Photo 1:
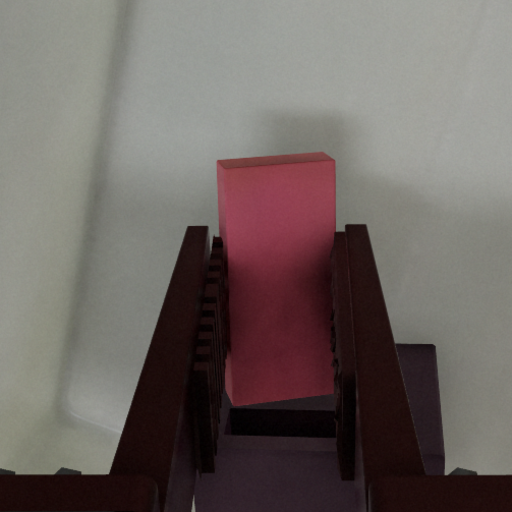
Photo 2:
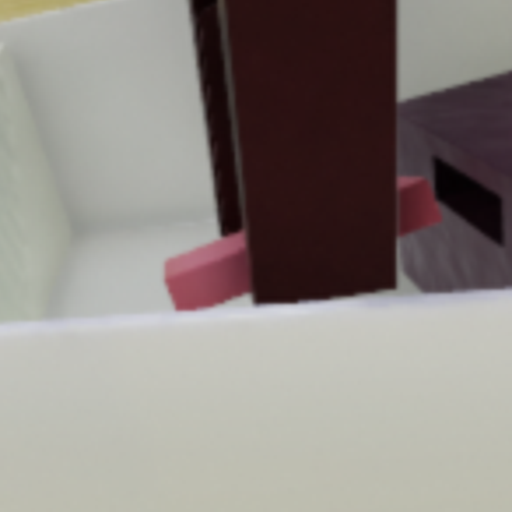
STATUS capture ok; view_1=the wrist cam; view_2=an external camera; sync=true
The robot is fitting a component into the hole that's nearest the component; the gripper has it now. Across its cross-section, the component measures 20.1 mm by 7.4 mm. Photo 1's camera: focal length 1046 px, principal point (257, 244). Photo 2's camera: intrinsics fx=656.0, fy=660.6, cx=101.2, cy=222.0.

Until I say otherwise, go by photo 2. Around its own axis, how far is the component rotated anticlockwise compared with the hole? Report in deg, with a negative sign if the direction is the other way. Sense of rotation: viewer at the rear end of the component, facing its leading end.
20
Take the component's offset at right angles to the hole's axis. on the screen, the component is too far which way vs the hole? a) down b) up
b
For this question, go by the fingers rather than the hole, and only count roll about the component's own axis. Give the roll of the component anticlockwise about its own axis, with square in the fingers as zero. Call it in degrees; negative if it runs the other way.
16
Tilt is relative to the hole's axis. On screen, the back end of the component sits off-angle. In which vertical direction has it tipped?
Down
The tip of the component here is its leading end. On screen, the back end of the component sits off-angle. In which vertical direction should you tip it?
Up
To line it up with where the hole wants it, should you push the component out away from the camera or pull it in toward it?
Push out
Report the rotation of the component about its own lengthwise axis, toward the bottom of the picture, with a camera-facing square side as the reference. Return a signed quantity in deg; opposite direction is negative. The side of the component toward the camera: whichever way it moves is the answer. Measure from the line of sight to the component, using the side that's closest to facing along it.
11
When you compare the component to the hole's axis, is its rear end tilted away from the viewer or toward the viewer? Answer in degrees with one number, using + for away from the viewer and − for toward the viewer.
4
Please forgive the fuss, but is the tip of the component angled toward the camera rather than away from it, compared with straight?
Yes
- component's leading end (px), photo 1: (280, 392)
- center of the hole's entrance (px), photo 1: (282, 422)
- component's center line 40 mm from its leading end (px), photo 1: (276, 188)
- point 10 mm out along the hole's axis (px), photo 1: (280, 379)
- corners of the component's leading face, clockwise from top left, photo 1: (225, 390), (326, 378), (337, 393), (233, 407)
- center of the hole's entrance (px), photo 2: (465, 198)
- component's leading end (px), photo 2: (412, 195)
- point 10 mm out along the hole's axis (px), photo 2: (408, 213)
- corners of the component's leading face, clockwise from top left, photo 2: (385, 174), (428, 177), (444, 220), (399, 210)
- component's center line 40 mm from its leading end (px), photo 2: (197, 277)
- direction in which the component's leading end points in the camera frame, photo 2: [0.92, -0.37, -0.12]
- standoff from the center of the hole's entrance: 9 mm
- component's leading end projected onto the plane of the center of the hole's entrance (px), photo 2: (463, 182)
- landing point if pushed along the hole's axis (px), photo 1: (282, 431)
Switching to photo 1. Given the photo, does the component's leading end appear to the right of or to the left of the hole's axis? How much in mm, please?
0 mm
